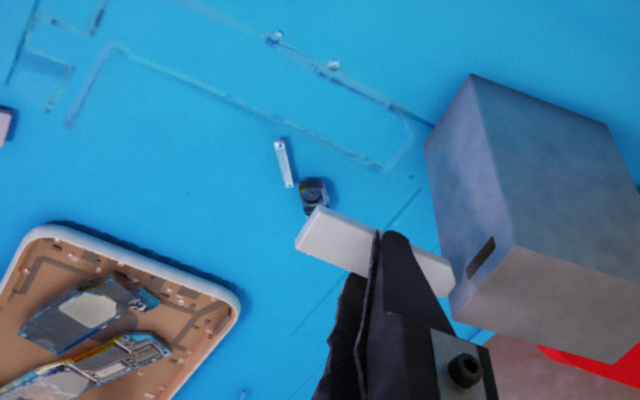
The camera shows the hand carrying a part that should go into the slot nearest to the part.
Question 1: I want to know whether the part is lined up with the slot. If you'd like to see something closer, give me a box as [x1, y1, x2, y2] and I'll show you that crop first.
[300, 160, 540, 400]
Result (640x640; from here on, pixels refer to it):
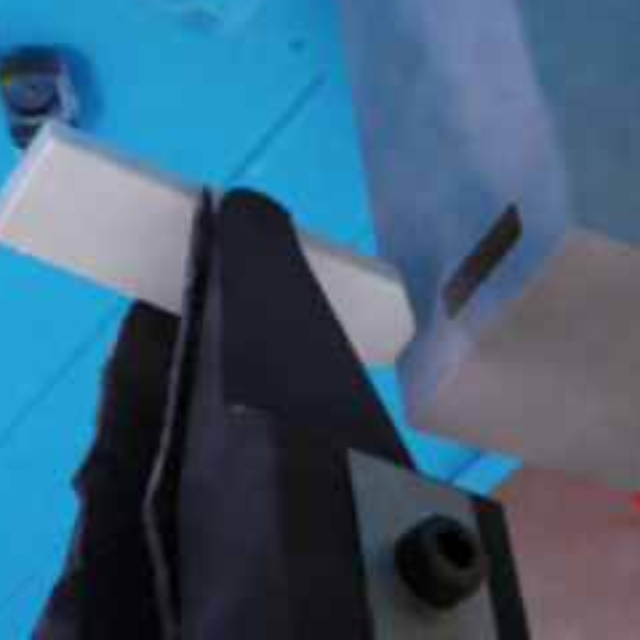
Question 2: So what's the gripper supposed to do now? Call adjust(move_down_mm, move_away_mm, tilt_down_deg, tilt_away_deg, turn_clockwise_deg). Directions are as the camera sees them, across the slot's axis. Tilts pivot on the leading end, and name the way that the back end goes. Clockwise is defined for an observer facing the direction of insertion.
adjust(-7.9, -7.0, 6, 4, 12)
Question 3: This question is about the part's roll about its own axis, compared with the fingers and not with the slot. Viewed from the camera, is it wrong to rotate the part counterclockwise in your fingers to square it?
Yes
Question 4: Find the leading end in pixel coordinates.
(402, 336)
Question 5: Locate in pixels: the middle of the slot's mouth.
(481, 262)
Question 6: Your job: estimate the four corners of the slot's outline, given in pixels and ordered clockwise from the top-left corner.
(514, 199), (522, 234), (448, 323), (441, 288)
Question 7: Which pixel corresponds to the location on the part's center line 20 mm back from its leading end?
(206, 254)
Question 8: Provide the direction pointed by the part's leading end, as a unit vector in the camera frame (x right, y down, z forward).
[0.87, 0.37, 0.33]
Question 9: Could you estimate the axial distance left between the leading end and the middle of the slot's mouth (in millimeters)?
1.5 mm
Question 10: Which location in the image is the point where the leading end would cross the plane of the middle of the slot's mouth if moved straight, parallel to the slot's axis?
(418, 340)
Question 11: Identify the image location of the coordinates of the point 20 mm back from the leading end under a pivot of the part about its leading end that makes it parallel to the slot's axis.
(192, 275)
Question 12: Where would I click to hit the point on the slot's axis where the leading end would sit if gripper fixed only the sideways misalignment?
(465, 257)
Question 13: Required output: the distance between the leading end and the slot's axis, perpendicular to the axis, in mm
10.5 mm
